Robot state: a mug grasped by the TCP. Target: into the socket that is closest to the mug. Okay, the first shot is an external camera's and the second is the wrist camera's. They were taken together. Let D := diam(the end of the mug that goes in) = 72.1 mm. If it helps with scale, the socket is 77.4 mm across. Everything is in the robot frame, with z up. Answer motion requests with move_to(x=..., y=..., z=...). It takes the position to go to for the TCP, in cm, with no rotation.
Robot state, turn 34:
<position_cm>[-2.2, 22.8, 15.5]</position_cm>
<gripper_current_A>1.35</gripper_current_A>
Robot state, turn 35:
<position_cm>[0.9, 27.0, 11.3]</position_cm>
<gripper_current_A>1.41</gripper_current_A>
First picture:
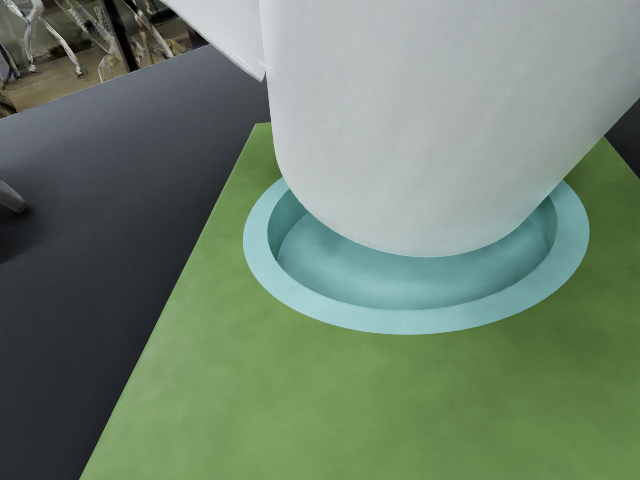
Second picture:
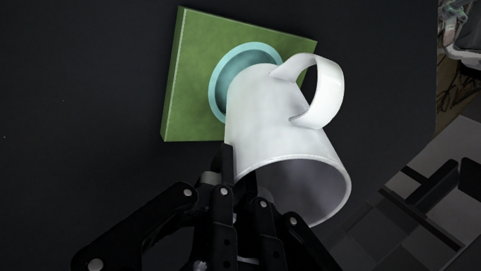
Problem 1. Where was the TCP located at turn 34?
[-2.2, 22.8, 15.5]
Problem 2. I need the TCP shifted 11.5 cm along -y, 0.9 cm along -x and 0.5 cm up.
move_to(x=0.0, y=15.5, z=11.8)
